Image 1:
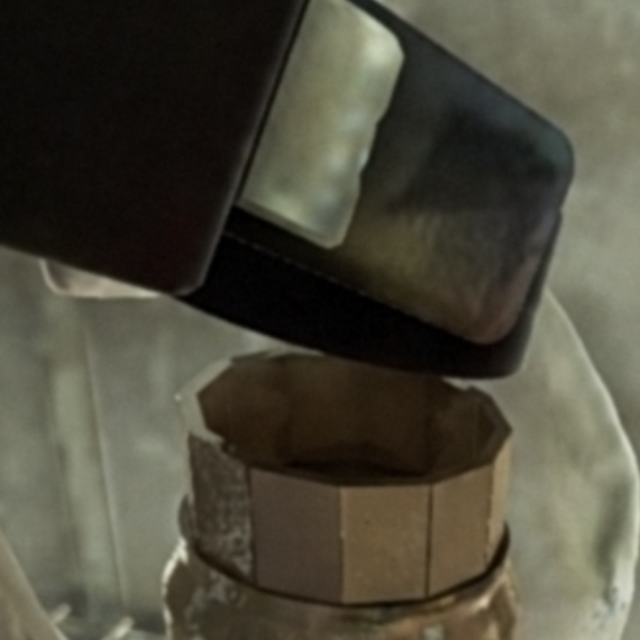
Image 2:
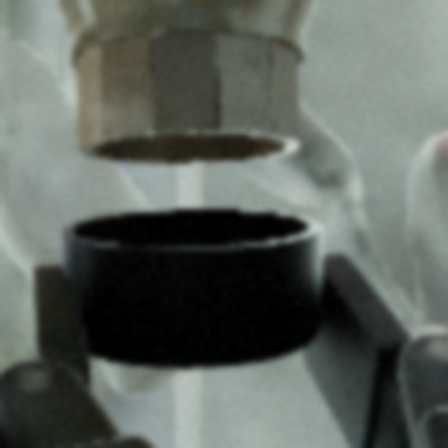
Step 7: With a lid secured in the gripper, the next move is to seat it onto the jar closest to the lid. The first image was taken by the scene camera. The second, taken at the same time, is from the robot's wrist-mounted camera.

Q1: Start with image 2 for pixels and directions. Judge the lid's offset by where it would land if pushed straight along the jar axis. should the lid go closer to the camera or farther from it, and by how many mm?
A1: farther from the camera, 2.6 mm
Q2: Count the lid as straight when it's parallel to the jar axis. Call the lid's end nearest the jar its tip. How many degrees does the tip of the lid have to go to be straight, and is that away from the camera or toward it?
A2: 12°, away from the camera
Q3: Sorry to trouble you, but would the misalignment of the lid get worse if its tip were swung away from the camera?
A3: No
